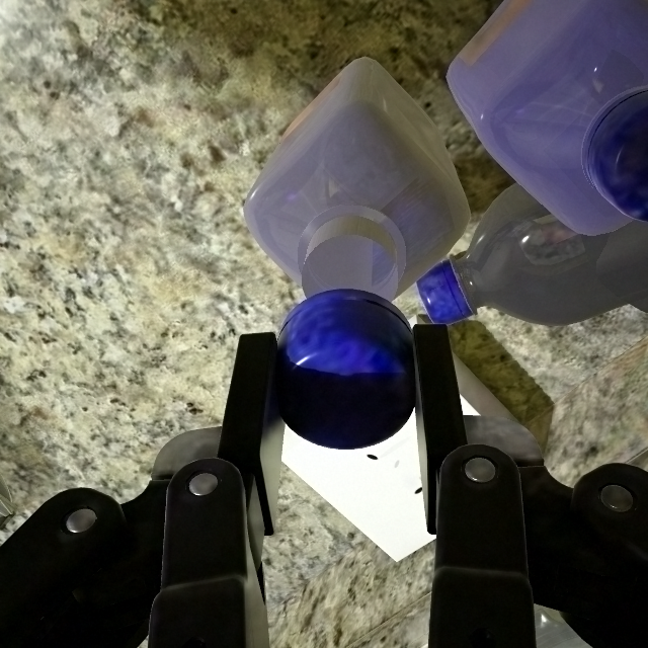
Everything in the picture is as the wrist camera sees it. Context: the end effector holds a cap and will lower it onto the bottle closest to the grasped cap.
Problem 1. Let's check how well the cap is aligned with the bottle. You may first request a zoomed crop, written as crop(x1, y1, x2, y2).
crop(160, 190, 450, 480)
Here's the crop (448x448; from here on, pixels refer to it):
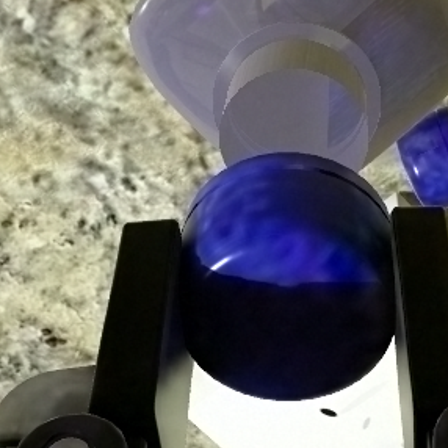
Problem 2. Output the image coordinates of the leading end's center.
x=287, y=242
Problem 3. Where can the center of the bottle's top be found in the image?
x=293, y=139
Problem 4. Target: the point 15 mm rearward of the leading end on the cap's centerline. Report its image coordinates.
x=286, y=308
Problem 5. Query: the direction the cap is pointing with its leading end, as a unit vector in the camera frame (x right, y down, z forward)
[0.04, -0.56, 0.83]
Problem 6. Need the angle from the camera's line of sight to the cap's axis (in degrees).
35.9 deg
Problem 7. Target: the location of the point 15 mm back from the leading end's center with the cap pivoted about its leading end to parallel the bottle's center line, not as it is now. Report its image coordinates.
x=284, y=297
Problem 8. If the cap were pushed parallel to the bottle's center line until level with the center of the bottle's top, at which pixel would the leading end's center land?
x=294, y=144
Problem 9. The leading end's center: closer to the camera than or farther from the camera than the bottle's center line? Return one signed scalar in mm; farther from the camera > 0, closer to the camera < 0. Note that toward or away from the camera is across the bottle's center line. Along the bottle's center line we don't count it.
1
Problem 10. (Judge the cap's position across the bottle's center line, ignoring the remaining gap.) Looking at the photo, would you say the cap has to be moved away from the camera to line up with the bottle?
No
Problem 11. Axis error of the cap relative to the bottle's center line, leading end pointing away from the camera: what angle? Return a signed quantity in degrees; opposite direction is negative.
-6.9
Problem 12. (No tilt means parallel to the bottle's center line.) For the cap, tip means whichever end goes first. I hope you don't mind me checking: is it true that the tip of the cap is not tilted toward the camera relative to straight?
No
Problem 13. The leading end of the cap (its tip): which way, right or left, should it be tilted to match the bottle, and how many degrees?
Right, 1.6°
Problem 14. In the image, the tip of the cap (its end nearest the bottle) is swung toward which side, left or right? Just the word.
left
